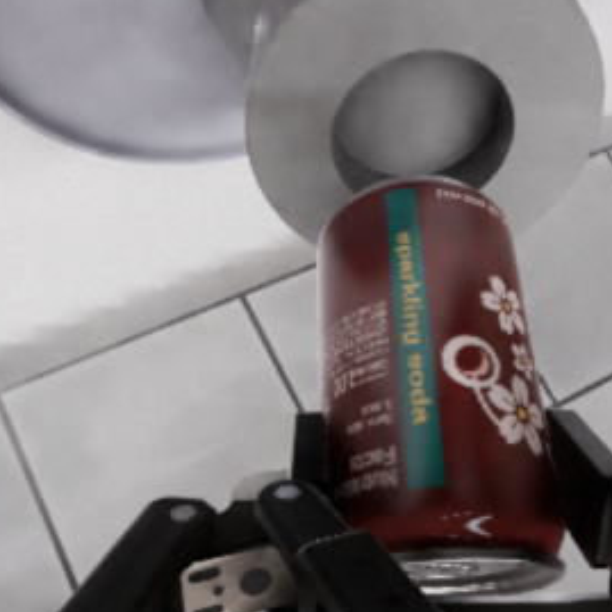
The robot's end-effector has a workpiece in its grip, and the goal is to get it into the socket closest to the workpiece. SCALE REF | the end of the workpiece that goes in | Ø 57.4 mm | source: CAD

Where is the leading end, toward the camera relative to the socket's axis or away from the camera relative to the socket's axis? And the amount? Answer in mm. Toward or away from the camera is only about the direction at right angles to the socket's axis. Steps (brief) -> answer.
Leading end at [410, 227], socket at [421, 140]
Gap along the axis ≈ 33.1 mm
Pushed straight in, it lands at [401, 162]
Its miss has a component of 17.9 px away from the camera
Scale that way ≈ 2.61 px/mm
Offset = 17.9 / 2.61 = 6.9 mm
=> away, 6.9 mm
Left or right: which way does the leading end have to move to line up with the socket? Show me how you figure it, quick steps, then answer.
Leading end at [410, 227], socket at [421, 140]
Gap along the axis ≈ 33.1 mm
Pushed straight in, it lands at [401, 162]
Its miss has a component of 22.9 px left
Scale that way ≈ 3.08 px/mm
Offset = 22.9 / 3.08 = 7.4 mm
=> right
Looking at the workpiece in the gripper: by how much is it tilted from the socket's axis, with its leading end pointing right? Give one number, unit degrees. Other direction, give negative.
+2
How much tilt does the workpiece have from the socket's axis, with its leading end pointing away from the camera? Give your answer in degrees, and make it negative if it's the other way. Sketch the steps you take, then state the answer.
Leading end at [410, 227]
50 mm back along its center line: [424, 374]
If it were straight, that would be at [428, 354]
The difference has a component of 21.0 px away from the camera
At about 2.34 px/mm, that's 21.0 / 2.34 = 9.0 mm
Its back end leans asin(9.0 / 50) = 10° that way, so its leading end points toward the camera
=> -10
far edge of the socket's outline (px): [431, 211]
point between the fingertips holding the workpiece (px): [429, 439]
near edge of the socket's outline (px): [409, 52]
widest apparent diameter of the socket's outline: 188 px
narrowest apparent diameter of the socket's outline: 159 px
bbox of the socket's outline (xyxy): [330, 49, 514, 213]
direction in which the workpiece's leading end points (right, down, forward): [-0.02, -0.89, 0.46]
